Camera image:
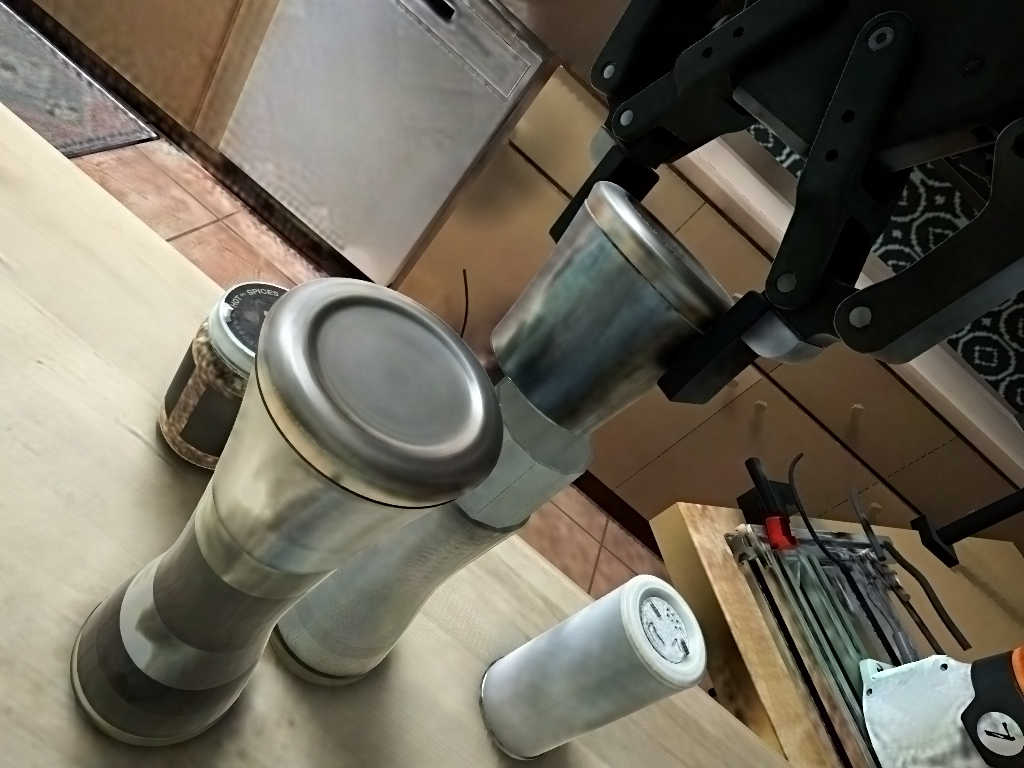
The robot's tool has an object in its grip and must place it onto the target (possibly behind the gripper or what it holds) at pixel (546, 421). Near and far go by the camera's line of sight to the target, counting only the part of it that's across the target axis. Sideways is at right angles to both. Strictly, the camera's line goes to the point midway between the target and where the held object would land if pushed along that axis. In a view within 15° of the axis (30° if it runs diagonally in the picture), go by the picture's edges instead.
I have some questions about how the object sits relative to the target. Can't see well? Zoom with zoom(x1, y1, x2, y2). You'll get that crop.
zoom(370, 140, 770, 540)
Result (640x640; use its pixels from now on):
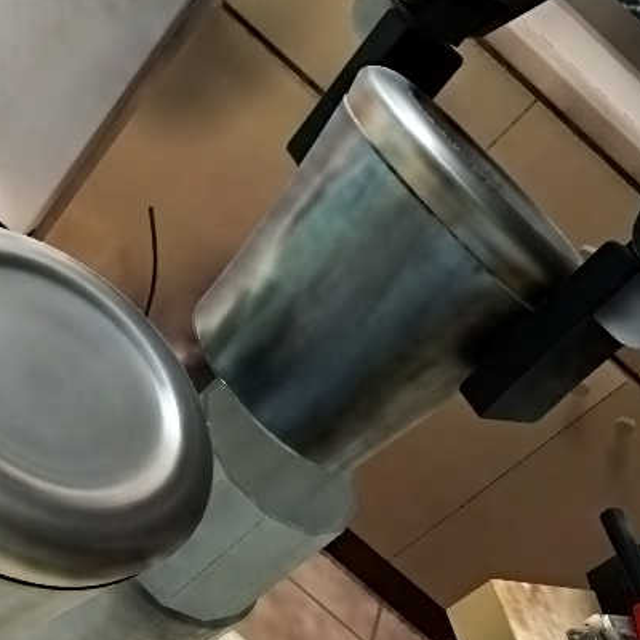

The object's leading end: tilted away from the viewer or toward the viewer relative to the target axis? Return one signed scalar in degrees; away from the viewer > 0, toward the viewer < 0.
-10.8

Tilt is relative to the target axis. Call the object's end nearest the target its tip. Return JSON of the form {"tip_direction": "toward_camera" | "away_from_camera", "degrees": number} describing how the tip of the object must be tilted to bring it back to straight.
{"tip_direction": "away_from_camera", "degrees": 10.8}

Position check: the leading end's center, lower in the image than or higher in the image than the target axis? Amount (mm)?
Higher, 11.0 mm

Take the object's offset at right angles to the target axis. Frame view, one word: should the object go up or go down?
down

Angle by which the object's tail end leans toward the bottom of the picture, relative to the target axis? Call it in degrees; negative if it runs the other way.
-0.2

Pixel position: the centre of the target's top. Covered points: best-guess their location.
(282, 449)

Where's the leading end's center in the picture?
(277, 384)

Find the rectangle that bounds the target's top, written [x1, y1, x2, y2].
[202, 370, 357, 536]

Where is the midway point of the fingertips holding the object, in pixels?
(383, 298)

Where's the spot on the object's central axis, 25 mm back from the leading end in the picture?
(360, 304)

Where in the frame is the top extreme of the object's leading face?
(200, 301)

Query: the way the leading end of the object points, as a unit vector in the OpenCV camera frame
[-0.66, 0.64, 0.38]

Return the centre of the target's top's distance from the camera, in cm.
22.2 cm

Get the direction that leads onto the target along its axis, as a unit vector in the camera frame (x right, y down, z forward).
[-0.59, 0.59, 0.55]

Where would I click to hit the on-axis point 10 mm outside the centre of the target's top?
(312, 423)

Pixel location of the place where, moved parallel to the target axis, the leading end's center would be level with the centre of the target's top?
(254, 406)
